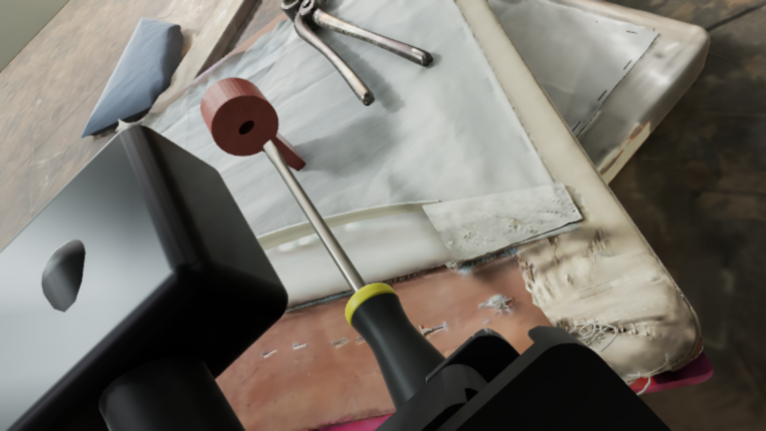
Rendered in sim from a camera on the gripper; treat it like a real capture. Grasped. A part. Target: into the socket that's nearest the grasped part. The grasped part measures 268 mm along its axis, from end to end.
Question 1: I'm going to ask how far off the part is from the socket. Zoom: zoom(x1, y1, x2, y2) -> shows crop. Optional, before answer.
zoom(190, 80, 290, 180)
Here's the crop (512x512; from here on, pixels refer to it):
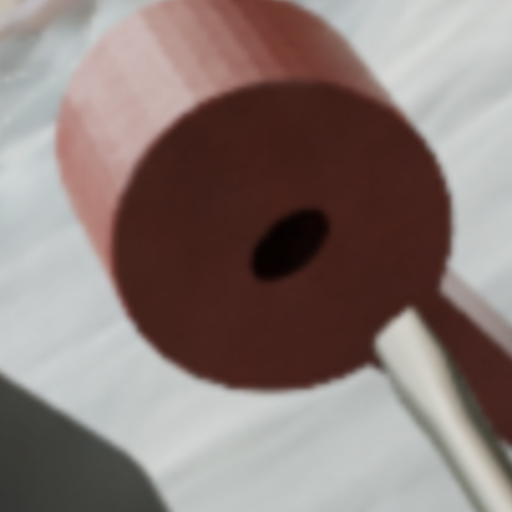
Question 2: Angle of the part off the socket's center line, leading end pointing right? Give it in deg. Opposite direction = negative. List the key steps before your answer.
Leading end at (392,327)
30 mm back along its center line: (464,439)
If it were straight, that would be at (468,440)
The difference has a component of 3.2 px left
At about 7.78 px/mm, that's 3.2 / 7.78 = 0.4 mm
Its rear end leans asin(0.4 / 30) = 1° that way, so its leading end points right
So: 1
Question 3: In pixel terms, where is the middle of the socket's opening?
(289,244)
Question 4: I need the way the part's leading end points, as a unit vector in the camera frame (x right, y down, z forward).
[-0.49, -0.60, 0.64]
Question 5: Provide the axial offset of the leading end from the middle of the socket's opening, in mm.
28.2
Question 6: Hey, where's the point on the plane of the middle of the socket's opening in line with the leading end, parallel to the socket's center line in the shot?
(329,232)
